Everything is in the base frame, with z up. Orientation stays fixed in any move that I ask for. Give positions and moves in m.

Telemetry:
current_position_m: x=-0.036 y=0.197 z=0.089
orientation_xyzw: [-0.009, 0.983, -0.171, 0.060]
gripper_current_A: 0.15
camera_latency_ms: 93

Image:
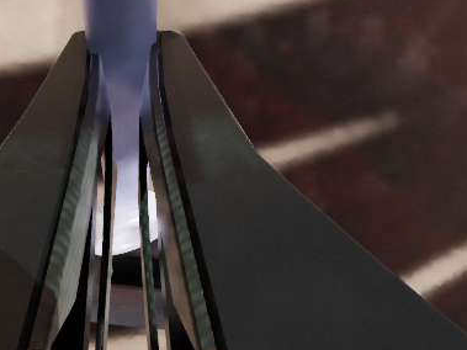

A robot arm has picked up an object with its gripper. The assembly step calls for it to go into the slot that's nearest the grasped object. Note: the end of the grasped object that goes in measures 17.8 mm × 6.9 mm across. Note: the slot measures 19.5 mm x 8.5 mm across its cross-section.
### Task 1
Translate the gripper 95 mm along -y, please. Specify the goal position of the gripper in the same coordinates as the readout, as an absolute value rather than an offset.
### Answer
x=-0.036 y=0.102 z=0.089
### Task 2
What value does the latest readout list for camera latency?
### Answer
93 ms
